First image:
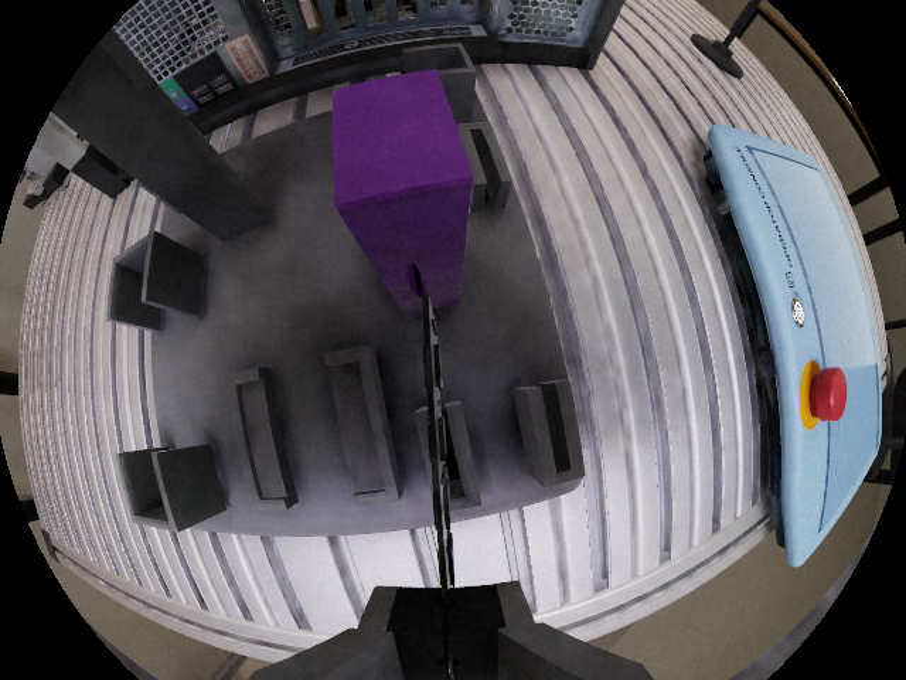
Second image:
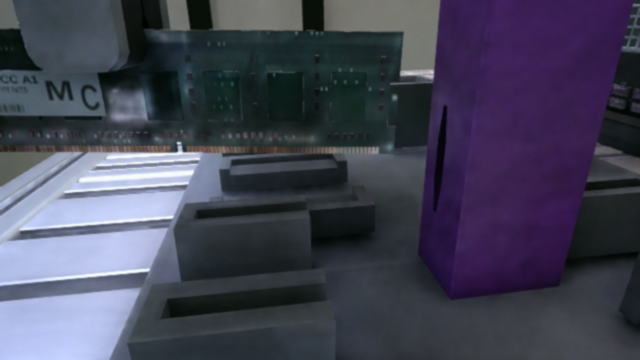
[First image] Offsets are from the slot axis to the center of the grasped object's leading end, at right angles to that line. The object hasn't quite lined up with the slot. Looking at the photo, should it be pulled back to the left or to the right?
It should be pulled back to the left.
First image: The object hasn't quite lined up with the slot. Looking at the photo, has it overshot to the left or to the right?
It has overshot to the right.
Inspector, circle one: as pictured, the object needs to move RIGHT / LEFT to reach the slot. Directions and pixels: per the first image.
Left
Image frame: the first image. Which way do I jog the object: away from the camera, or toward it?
away
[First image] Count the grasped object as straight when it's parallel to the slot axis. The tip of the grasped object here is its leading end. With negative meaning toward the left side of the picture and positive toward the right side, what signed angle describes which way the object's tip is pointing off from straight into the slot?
+7.8°
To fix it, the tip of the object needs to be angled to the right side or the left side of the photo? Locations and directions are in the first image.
It needs to be angled to the left side.
